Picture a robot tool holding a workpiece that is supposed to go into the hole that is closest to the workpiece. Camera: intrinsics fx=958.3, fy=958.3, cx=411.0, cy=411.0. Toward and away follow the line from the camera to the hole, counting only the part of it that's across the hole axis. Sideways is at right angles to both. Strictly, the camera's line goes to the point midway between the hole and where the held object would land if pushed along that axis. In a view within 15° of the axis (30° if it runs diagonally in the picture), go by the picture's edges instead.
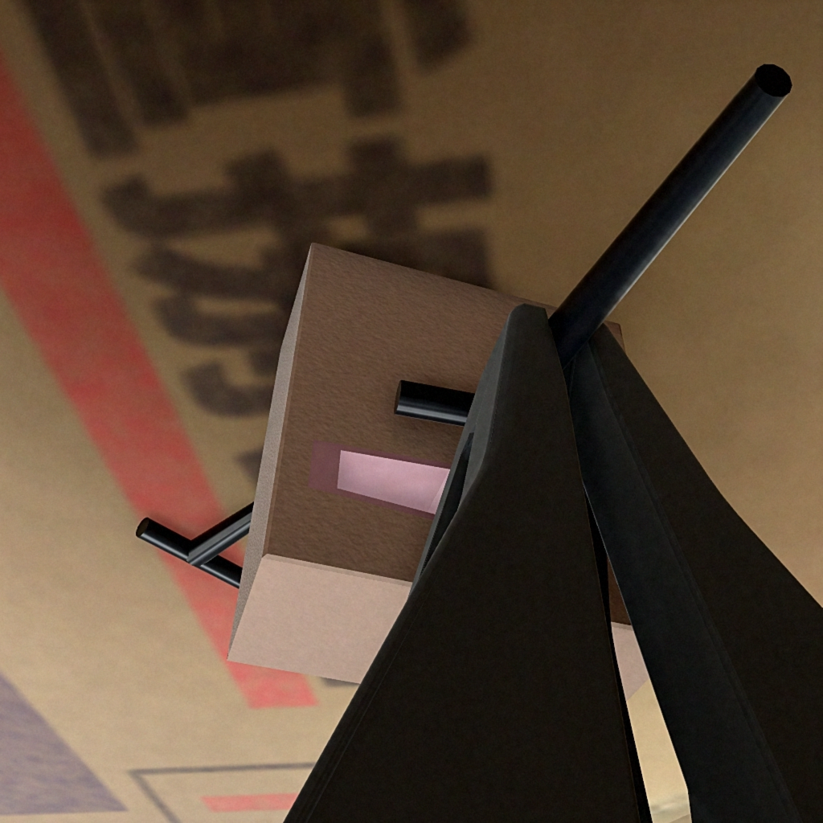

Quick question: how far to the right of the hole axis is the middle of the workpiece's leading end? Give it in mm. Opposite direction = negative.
0.6
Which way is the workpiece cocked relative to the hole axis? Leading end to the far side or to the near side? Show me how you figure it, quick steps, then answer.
If it were straight, the workpiece would be seen about 49° from end-on
It's seen about 25° from end-on
Its tail end leans 49 - 25 = 24° to the near side, so its leading end points to the far side
So: far side
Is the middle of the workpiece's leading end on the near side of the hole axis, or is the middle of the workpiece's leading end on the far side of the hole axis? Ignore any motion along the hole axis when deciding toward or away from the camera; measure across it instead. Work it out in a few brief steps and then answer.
Leading end at (493, 421), hole at (449, 493)
Gap along the axis ≈ 4.2 mm
Pushed straight in, it lands at (482, 440)
Its miss has a component of 61.6 px to the far side
Scale that way ≈ 5.11 px/mm
Offset = 61.6 / 5.11 = 12.1 mm
So: far side
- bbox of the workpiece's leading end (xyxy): [392, 388, 590, 452]
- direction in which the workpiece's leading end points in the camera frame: [-0.19, 0.33, 0.92]
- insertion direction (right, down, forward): [-0.30, 0.67, 0.68]
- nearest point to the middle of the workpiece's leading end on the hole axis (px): (460, 473)
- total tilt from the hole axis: 25°
